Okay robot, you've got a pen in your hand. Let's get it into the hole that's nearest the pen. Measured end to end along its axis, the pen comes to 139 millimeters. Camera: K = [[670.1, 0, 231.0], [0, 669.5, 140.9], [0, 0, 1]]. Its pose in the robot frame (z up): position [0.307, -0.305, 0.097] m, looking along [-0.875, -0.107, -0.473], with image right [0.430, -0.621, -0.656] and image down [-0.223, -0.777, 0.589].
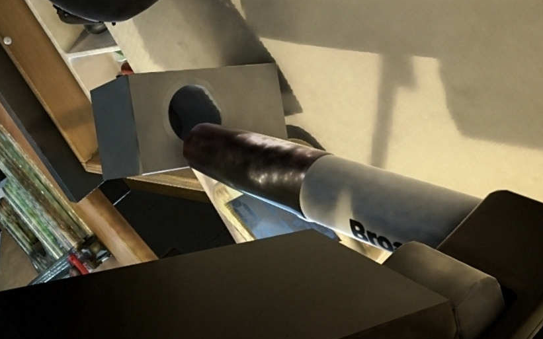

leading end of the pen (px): [200, 146]
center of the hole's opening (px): [195, 114]
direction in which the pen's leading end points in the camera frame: [-0.66, -0.21, 0.73]
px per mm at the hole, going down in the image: 3.0
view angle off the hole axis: 30 degrees
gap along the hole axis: 6.8 mm
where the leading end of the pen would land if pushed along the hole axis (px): [190, 147]
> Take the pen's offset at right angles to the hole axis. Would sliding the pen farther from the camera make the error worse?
No
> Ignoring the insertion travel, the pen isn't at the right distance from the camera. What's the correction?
Move it farther from the camera.
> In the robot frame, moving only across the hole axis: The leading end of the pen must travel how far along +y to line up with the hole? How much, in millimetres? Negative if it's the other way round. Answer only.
7.3
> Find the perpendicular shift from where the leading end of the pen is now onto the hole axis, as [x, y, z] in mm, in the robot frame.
[1.2, 7.3, -8.6]
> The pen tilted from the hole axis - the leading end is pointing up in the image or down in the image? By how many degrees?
up, 19 degrees
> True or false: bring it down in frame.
False
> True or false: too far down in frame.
True
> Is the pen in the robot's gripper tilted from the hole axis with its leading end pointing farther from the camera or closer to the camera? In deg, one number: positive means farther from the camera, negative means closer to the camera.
-7
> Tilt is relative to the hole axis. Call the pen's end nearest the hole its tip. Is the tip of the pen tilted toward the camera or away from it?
toward
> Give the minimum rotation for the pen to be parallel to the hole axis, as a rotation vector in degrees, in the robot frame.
[0, 2, 20]
